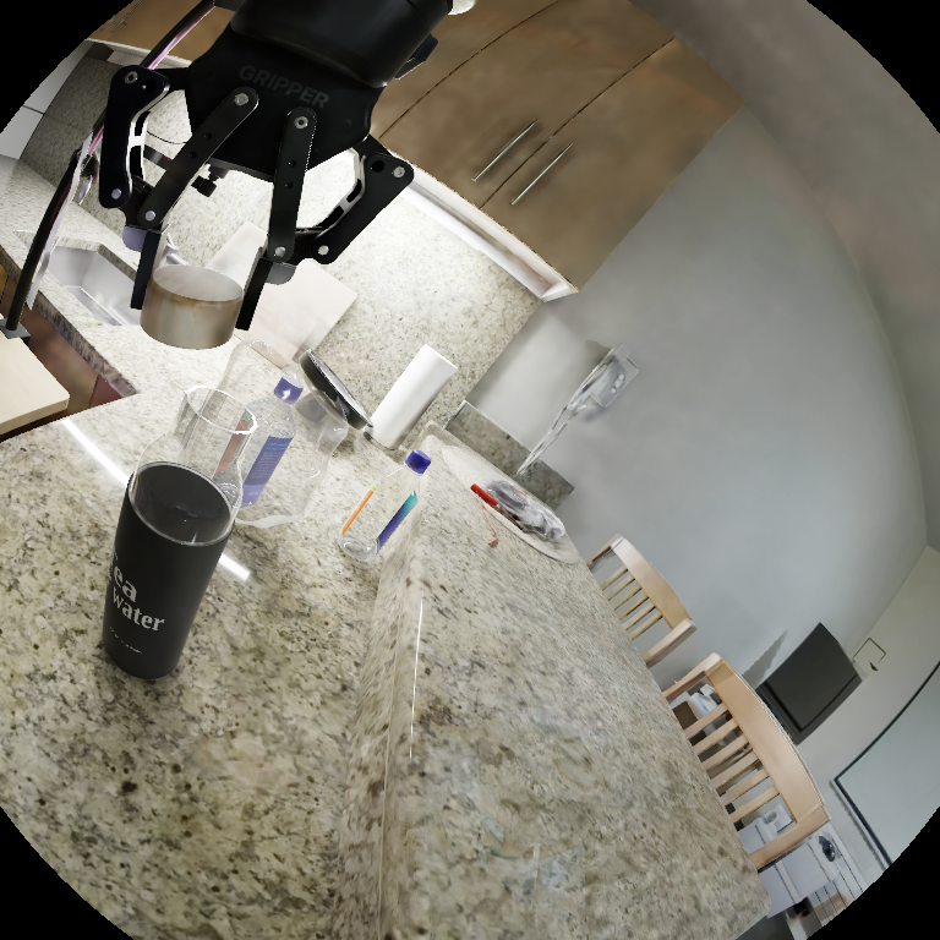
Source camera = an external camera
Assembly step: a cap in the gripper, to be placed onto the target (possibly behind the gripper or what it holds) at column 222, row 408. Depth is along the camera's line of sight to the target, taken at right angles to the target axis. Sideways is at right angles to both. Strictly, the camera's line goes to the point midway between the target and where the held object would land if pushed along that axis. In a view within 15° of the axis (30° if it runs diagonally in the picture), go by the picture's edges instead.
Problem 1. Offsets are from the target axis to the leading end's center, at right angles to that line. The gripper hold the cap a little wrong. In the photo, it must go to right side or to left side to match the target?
Right side

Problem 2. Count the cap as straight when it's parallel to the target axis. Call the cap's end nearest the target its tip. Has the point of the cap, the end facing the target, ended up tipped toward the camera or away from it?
Away from it

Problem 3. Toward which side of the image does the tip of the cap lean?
Right

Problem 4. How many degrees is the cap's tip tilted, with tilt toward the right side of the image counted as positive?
12°
